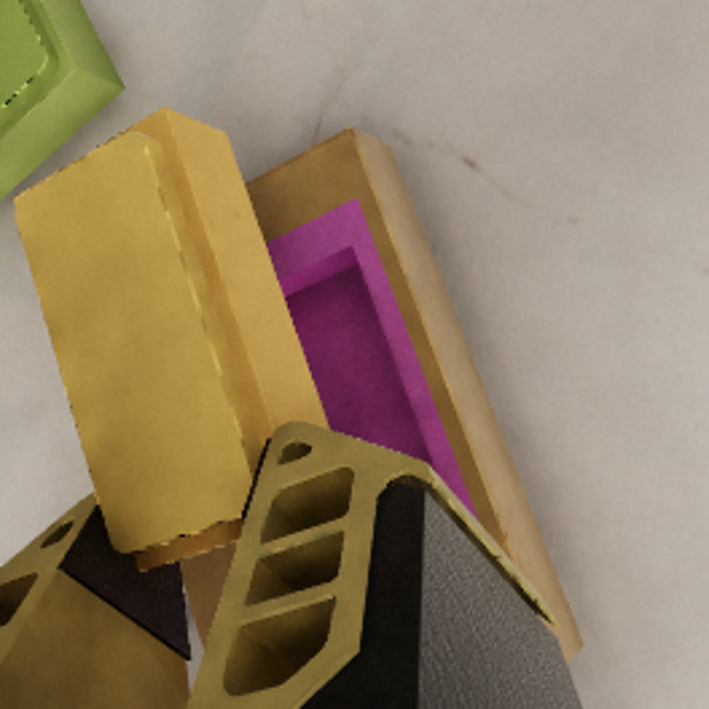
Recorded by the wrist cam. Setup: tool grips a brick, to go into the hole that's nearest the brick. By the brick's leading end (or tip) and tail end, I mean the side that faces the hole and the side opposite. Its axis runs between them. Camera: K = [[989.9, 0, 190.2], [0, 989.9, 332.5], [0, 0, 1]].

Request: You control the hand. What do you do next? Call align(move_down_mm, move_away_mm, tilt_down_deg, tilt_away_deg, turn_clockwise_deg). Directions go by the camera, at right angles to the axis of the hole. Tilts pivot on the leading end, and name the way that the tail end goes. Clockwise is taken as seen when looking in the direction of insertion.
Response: align(18.3, -6.9, 0, 1, 0)
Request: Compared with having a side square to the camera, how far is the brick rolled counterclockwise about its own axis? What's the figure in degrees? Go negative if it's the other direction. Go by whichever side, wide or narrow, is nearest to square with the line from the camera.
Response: 24
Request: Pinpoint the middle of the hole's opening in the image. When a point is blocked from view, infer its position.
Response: (331, 443)
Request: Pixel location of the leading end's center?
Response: (207, 345)
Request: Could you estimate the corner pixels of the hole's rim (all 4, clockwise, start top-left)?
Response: (205, 315), (352, 244), (481, 594), (311, 639)
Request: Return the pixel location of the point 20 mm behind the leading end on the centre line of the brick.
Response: (140, 342)
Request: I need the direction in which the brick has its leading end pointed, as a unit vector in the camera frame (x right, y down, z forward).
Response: [0.52, 0.04, 0.86]
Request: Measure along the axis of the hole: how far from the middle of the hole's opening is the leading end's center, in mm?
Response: 32.0 mm
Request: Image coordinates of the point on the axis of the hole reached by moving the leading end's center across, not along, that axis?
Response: (249, 455)
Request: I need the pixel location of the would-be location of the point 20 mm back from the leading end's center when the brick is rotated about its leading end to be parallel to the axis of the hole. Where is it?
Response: (137, 342)
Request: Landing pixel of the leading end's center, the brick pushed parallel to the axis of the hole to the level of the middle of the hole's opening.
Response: (293, 349)
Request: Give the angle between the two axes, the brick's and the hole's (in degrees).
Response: 1°
